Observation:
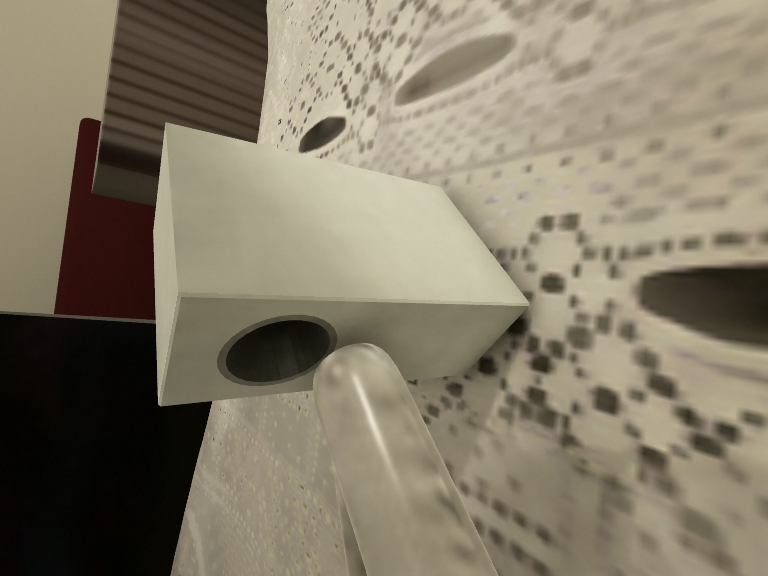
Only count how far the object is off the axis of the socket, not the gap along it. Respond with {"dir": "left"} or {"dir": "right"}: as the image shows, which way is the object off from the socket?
{"dir": "right"}
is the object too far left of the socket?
no
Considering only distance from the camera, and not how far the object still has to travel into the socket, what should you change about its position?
Move it closer to the camera
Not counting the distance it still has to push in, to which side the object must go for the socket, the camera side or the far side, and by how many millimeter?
To the camera side, 4 mm.
